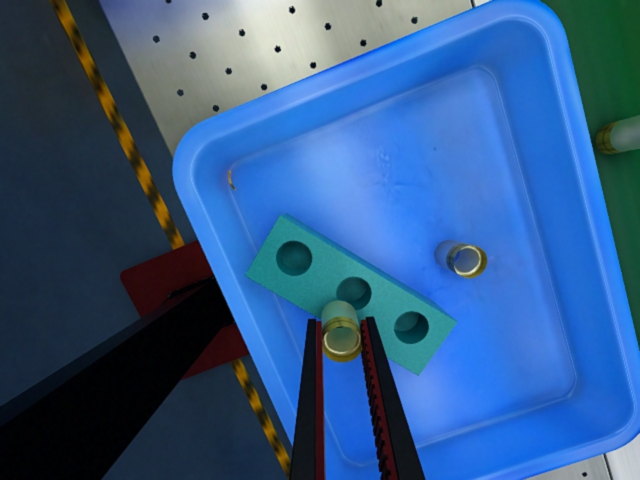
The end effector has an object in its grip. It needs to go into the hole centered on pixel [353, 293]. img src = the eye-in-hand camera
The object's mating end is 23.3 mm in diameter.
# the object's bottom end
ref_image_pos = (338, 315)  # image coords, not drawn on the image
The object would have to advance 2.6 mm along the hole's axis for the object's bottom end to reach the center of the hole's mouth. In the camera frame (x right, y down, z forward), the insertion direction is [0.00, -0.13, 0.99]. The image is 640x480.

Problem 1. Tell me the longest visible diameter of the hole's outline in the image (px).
36

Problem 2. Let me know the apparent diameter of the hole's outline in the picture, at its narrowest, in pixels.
34

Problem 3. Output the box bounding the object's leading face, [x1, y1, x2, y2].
[321, 300, 356, 331]

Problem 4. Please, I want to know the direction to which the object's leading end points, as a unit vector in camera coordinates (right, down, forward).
[0.01, -0.24, 0.97]

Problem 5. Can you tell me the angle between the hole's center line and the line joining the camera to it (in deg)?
21

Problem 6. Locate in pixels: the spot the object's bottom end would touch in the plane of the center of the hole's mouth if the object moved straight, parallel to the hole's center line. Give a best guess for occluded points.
(338, 314)

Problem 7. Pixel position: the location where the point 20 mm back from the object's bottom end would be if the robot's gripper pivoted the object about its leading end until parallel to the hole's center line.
(341, 330)

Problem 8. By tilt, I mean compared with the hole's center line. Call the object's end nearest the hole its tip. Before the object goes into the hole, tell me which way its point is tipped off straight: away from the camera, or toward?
Toward

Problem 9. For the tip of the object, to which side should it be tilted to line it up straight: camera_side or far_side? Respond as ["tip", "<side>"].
["tip", "far_side"]

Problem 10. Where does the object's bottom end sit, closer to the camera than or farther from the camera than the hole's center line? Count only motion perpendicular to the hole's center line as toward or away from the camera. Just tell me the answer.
Farther

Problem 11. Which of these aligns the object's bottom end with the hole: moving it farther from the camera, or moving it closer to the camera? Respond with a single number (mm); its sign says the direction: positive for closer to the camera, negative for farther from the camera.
11
